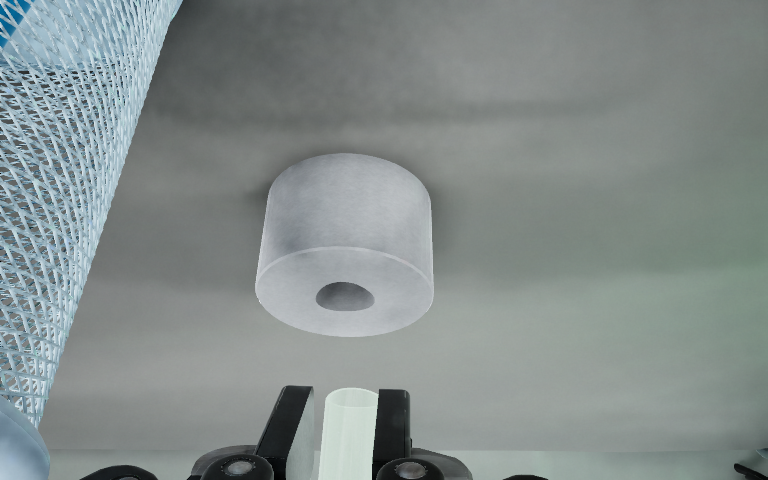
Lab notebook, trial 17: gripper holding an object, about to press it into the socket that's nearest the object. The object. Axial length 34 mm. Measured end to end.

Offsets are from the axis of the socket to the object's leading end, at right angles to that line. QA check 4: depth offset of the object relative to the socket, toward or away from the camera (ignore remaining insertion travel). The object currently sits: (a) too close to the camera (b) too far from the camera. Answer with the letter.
b
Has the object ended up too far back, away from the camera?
Yes
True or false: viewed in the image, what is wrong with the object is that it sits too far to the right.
True
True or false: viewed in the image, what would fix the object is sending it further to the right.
False
